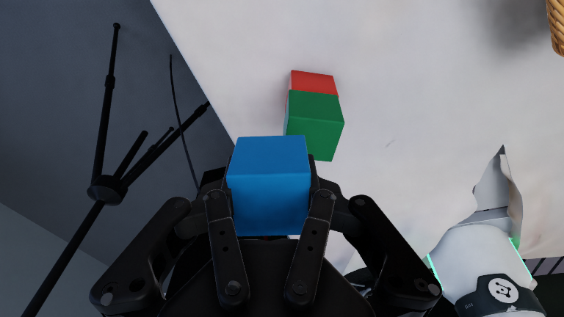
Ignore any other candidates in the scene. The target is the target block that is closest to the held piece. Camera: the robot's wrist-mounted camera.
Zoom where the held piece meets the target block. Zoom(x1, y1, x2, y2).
zoom(200, 30, 420, 250)
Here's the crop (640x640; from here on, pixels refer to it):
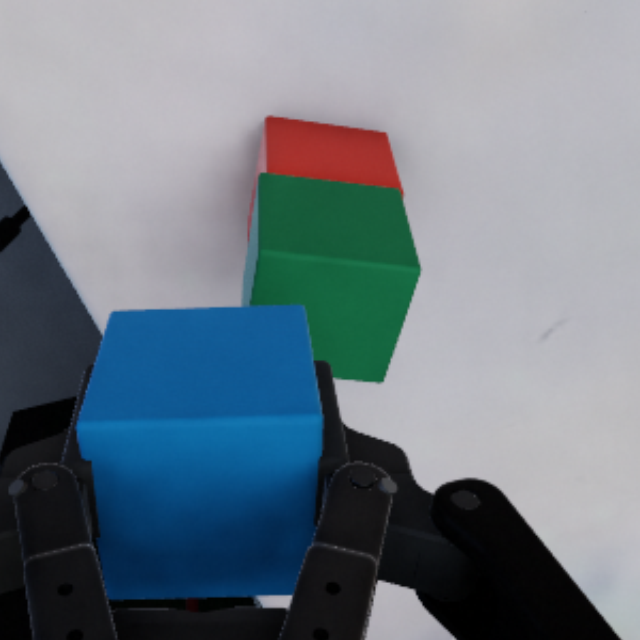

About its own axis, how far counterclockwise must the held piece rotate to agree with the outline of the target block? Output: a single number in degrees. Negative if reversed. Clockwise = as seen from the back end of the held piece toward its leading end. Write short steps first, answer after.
Across its leading end, its midline runs from [121, 392] to [304, 386]
Matched to the target block, that would run from [120, 380] to [303, 398]
So it's rolled about 9° counterclockwise
So: -9

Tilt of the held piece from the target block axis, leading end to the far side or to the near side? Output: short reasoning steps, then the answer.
Leading end at [212, 389]
30 mm back along its center line: [209, 460]
If it were straight, that would be at [208, 477]
The difference has a component of 15.6 px to the near side
At about 2.78 px/mm, that's 15.6 / 2.78 = 5.6 mm
Its back end leans asin(5.6 / 30) = 11° that way, so its leading end points to the far side
So: Far side

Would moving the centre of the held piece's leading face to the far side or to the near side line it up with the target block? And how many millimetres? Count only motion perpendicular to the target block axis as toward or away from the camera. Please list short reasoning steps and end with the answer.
Leading end at [212, 389], target block at [326, 323]
Gap along the axis ≈ 44.9 mm
Pushed straight on, it lands at [217, 288]
Its miss has a component of 40.1 px to the near side
Scale that way ≈ 2.52 px/mm
Offset = 40.1 / 2.52 = 15.9 mm
So: Far side, 15.9 mm
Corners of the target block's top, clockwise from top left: [259, 252], [424, 269], [384, 385], [239, 372]
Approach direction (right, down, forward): [0.01, -0.68, 0.73]
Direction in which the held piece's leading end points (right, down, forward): [0.00, -0.53, 0.85]
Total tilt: 11 degrees
